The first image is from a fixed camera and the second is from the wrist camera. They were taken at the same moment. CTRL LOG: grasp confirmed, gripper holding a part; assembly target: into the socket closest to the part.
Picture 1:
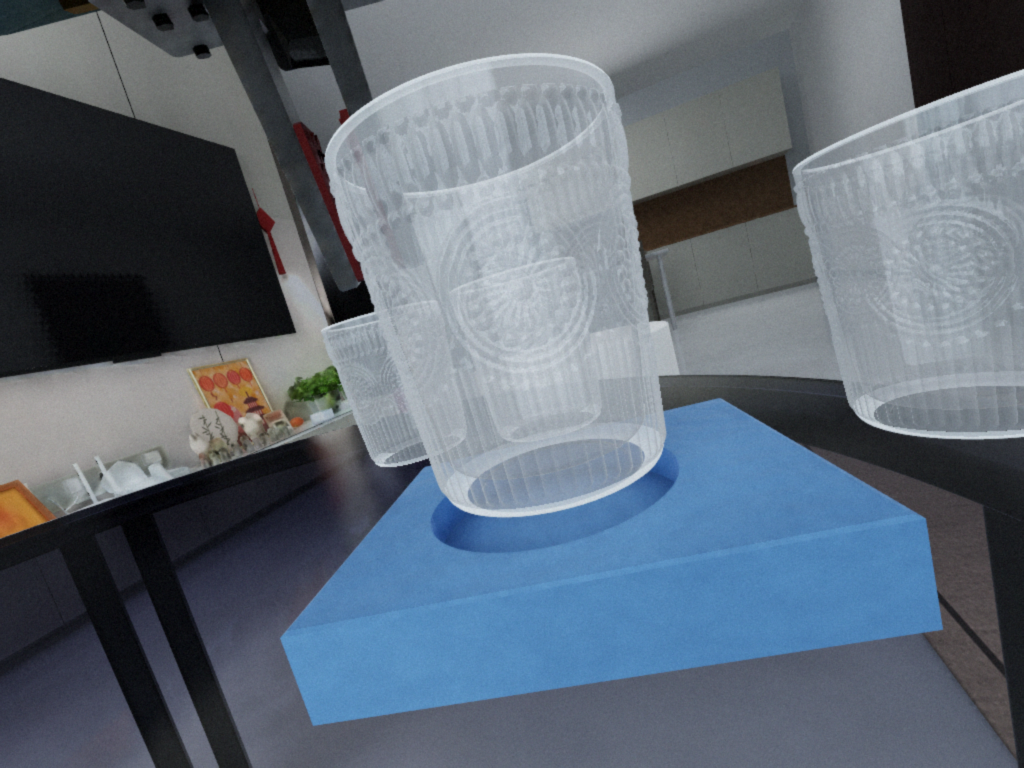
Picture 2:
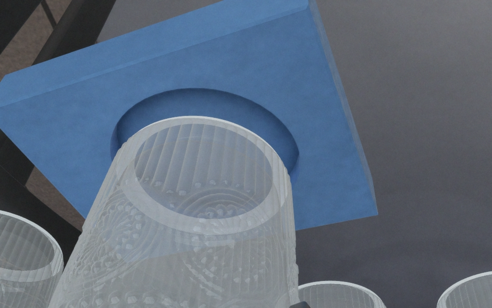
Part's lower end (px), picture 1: [554, 470]
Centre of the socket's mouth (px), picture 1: [550, 483]
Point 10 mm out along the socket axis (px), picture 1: [542, 452]
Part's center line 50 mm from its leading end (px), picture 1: [513, 308]
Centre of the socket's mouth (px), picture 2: [205, 164]
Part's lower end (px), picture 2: [203, 175]
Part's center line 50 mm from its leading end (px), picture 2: [183, 290]
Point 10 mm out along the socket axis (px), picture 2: [202, 183]
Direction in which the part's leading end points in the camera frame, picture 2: [0.07, -0.70, 0.71]
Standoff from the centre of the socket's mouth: 2.8 mm
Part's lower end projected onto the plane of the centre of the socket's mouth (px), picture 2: [204, 170]
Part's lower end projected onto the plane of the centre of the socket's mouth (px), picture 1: [556, 478]
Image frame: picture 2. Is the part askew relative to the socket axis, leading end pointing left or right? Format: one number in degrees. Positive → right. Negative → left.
1
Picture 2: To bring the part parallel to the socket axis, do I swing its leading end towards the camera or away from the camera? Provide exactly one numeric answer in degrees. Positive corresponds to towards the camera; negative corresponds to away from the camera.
-1
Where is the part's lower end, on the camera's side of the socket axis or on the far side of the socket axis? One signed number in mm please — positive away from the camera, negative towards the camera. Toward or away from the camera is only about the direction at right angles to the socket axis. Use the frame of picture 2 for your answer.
3.5
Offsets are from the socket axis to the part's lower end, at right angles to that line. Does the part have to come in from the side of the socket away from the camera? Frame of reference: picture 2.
Yes
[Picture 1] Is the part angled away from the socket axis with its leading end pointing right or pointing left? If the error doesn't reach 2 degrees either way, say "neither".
neither
